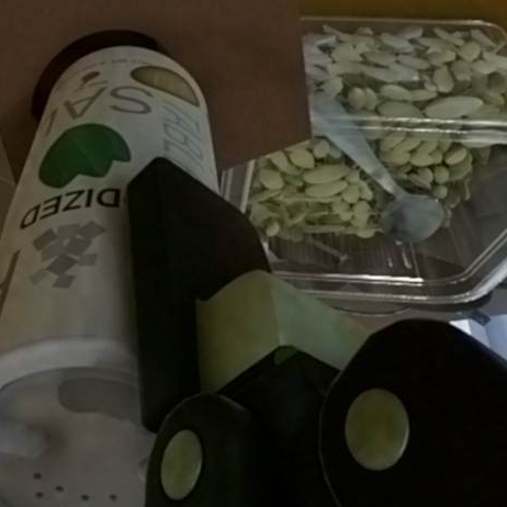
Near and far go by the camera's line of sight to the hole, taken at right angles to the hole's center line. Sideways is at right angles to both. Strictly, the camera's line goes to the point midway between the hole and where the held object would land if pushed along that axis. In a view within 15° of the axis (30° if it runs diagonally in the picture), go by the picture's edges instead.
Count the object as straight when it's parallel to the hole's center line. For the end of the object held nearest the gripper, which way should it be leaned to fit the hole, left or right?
right
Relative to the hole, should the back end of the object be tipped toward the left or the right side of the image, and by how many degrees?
Toward the right side, 16.7 degrees
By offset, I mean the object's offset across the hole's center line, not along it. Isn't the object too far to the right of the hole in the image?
Yes
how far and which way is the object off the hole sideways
1.9 mm right
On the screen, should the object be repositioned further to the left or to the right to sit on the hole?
It should be repositioned further to the left.
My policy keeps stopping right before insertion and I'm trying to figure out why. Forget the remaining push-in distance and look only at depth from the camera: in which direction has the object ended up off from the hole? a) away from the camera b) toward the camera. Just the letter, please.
a
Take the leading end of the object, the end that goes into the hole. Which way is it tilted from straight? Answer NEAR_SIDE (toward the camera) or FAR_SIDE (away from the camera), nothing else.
FAR_SIDE
